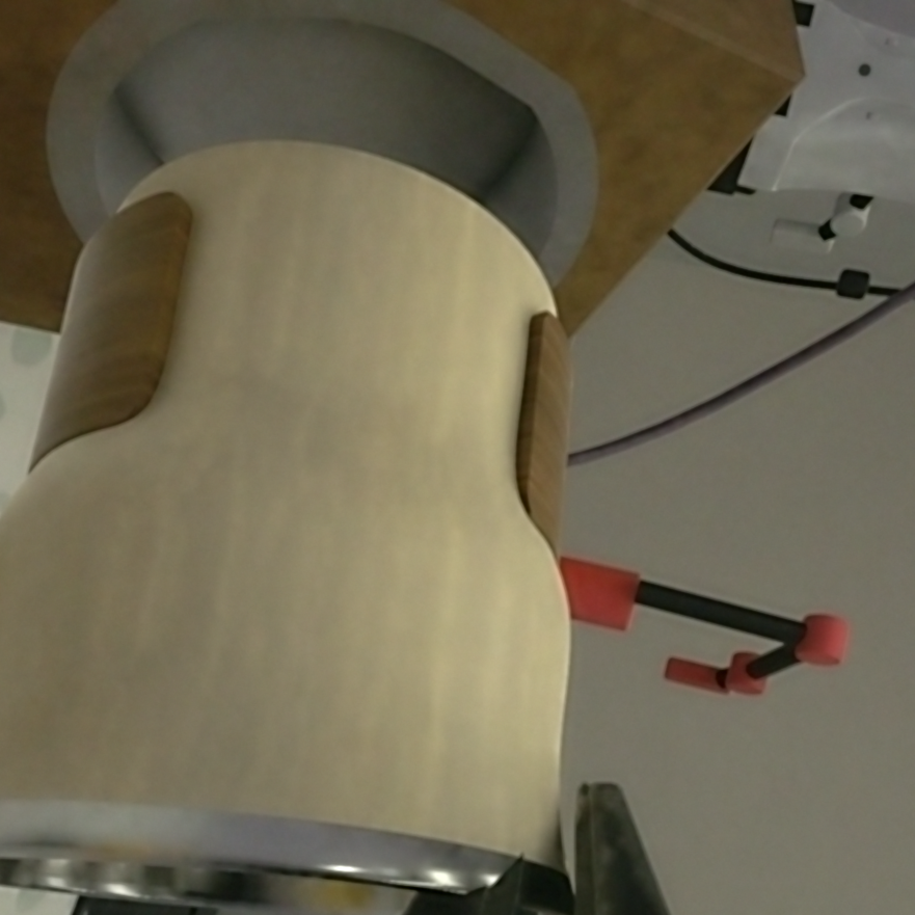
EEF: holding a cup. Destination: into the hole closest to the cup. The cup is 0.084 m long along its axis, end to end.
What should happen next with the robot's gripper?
Tilt the cup's back end 8 degrees right, pivoting on its leading end. Move the cup 5.0 mm away from the camera. Then guide it straight in.
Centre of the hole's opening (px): [336, 211]
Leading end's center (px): [340, 314]
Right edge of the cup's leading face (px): [553, 348]
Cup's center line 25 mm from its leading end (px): [317, 465]
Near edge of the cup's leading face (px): [336, 137]
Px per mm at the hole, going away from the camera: 4.7
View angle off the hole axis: 48 degrees
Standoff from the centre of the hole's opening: 23.1 mm
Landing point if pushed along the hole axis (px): [337, 187]
